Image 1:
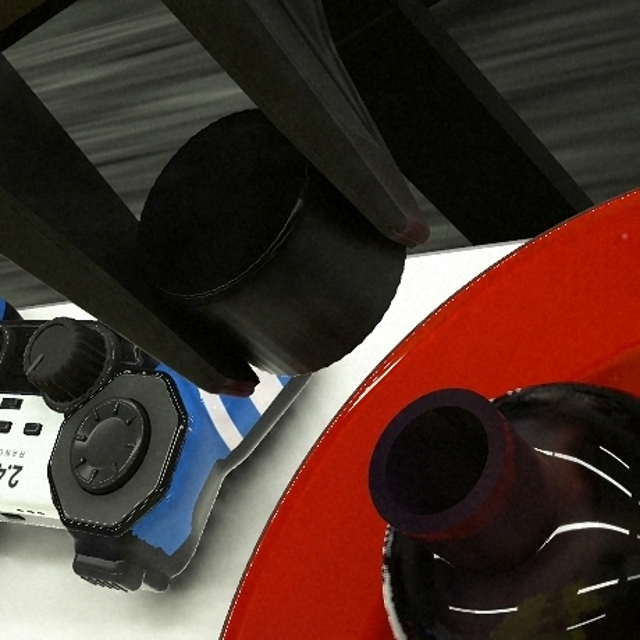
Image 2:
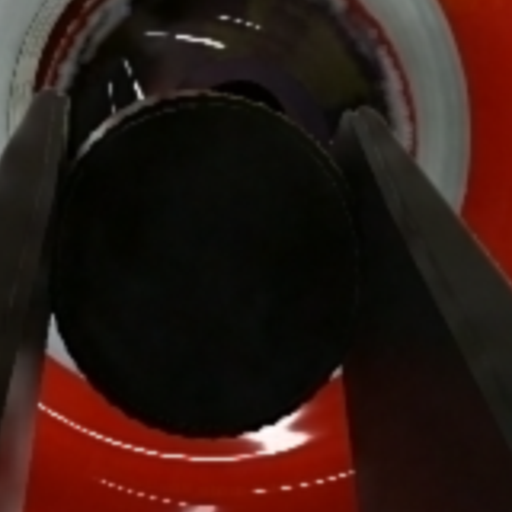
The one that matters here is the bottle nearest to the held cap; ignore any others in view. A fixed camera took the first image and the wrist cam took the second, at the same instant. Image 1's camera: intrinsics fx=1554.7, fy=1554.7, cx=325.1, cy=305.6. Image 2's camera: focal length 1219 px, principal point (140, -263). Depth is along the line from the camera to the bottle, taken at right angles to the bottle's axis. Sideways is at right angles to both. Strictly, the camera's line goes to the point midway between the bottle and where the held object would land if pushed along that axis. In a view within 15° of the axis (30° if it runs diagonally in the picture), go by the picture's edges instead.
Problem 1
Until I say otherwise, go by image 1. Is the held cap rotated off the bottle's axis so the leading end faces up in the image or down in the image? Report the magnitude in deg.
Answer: 3° up
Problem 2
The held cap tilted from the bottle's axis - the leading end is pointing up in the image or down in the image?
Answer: Up
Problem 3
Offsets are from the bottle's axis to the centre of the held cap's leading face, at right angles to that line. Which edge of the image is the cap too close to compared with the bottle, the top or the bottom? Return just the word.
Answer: top
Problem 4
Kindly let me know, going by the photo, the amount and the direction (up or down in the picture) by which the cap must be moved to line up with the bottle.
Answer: Down, 8 mm
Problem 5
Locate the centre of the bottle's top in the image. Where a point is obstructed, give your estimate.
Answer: (435, 459)
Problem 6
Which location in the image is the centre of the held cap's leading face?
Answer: (317, 279)
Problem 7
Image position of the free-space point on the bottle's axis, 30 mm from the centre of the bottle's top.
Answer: (316, 364)
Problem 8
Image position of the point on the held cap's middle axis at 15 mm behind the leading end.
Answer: (245, 225)
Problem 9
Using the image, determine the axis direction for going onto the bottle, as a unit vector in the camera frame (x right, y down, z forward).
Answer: [0.55, 0.47, 0.69]
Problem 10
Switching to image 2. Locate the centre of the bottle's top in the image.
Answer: (242, 148)
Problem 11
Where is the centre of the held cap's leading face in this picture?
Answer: (192, 233)
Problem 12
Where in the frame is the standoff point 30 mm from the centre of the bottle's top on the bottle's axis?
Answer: (261, 169)
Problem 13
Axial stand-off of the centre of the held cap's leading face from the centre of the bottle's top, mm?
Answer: 36 mm
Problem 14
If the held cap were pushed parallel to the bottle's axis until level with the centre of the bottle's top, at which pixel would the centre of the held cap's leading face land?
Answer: (184, 193)
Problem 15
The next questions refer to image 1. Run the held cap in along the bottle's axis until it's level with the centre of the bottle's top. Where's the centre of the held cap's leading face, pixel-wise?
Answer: (457, 401)
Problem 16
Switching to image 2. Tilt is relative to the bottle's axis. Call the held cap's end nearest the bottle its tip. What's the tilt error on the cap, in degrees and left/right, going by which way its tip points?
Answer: 3° left
